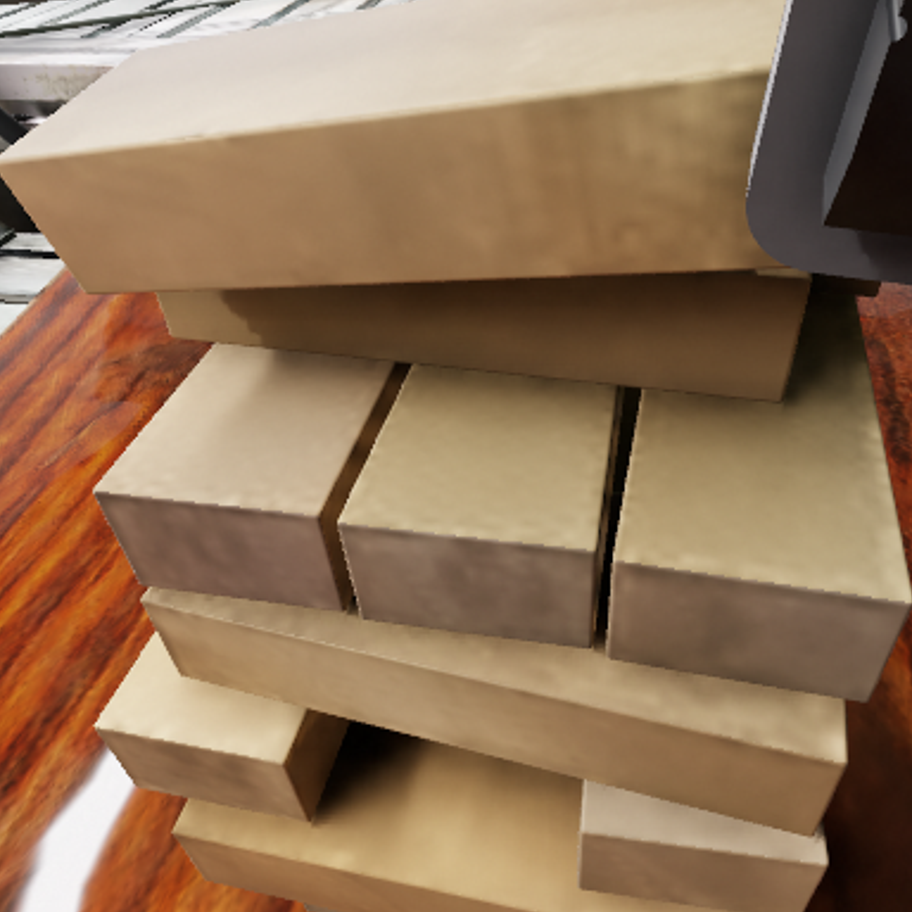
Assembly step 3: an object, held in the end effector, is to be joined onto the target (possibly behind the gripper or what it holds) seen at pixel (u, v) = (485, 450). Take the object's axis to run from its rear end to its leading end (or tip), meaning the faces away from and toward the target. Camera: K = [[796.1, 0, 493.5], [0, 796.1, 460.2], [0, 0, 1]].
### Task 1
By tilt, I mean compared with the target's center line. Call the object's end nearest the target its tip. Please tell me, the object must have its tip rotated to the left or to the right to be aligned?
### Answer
To the left.
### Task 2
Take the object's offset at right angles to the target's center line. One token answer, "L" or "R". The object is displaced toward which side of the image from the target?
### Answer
L
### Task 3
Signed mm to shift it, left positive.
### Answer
-1 mm
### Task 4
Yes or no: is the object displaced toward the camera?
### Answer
No
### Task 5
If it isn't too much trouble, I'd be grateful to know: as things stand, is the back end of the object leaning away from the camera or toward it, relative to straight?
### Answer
Toward
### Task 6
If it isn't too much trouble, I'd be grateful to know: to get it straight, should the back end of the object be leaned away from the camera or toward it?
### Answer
Away
